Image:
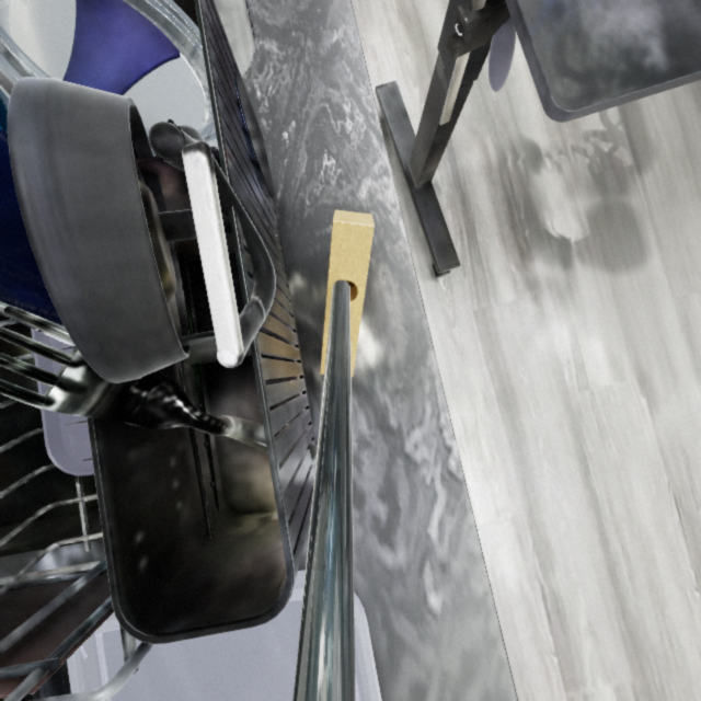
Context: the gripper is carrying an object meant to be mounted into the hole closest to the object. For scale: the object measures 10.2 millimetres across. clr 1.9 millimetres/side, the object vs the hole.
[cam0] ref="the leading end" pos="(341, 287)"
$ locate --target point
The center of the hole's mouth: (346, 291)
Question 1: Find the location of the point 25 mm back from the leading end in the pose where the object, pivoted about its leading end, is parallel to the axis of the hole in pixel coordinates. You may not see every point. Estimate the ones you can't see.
(340, 305)
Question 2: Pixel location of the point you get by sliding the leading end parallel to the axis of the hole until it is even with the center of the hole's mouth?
(341, 286)
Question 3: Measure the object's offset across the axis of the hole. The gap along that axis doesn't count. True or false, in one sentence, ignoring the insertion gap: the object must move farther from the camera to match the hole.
True, it must move farther from the camera.
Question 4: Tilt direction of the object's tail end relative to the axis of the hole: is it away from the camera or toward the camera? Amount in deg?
1° away
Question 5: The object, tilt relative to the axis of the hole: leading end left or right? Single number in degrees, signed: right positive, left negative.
-1
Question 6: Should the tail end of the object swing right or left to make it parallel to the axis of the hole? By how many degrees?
1° left
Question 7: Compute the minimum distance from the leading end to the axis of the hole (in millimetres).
4.5
